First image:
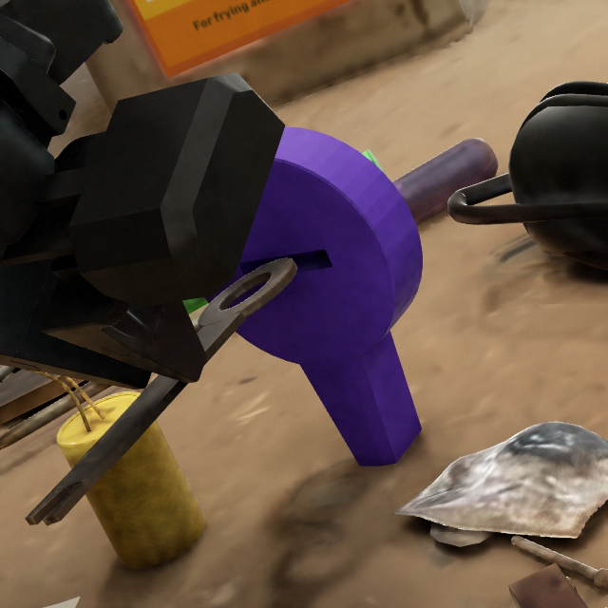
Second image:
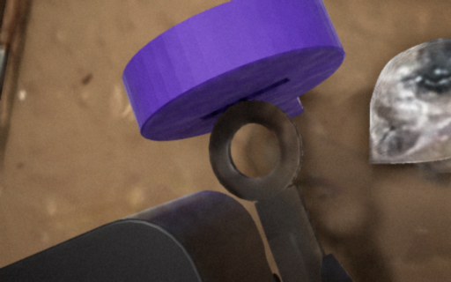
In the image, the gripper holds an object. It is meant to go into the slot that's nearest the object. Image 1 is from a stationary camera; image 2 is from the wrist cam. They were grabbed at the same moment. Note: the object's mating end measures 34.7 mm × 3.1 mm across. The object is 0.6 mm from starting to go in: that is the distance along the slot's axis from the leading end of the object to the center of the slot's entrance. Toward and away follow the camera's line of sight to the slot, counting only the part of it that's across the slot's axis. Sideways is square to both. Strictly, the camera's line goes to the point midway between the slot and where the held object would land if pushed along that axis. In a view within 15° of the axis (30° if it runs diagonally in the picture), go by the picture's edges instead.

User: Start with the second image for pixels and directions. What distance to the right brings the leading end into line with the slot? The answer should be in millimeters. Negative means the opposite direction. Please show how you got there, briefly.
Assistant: Leading end at (236, 104), slot at (244, 99)
Gap along the axis ≈ 0.6 mm
Pushed straight in, it lands at (235, 103)
Its miss has a component of 9.3 px to the left
Scale that way ≈ 2.53 px/mm
Offset = 9.3 / 2.53 = 3.7 mm
Answer: 3.7
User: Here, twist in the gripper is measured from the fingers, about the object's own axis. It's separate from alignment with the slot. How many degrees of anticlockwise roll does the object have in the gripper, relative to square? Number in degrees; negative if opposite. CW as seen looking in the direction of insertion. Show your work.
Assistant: Across its leading end, its midline runs from (220, 112) to (251, 96)
Square in the fingers, that would run from (219, 112) to (253, 96)
So it's rolled about 10° anticlockwise
Answer: 10
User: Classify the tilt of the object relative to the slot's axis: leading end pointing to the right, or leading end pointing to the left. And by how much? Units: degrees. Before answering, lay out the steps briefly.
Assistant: Leading end at (236, 104)
50 mm back along its center line: (282, 224)
If it were straight, that would be at (282, 224)
The difference has a component of 0.8 px to the left
At about 2.63 px/mm, that's 0.8 / 2.63 = 0.3 mm
Its rear end leans asin(0.3 / 50) = 0° that way
Answer: 0°
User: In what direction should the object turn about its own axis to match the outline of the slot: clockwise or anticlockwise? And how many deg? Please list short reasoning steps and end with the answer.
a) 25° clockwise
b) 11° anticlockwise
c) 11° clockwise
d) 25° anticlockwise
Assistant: Across its leading end, its midline runs from (220, 112) to (251, 96)
Matched to the slot, that would run from (219, 111) to (253, 96)
So it's rolled about 11° anticlockwise
Answer: c
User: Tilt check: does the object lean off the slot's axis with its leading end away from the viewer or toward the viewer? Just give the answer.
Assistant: Toward
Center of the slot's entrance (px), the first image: (284, 265)
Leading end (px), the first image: (274, 264)
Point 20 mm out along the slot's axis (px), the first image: (256, 294)
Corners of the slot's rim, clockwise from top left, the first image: (238, 263), (325, 249), (333, 267), (246, 280)
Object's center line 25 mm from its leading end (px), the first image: (239, 303)
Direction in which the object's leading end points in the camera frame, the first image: [0.47, -0.54, 0.70]
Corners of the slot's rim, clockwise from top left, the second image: (198, 118), (286, 77), (290, 80), (205, 120)
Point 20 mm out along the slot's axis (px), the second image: (262, 146)
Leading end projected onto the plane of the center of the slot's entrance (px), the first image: (275, 263)
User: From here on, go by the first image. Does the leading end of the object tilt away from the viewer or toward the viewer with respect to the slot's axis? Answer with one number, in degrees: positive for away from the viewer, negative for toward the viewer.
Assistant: -1
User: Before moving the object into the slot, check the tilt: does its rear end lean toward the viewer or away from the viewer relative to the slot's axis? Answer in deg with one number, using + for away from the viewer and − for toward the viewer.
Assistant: 1
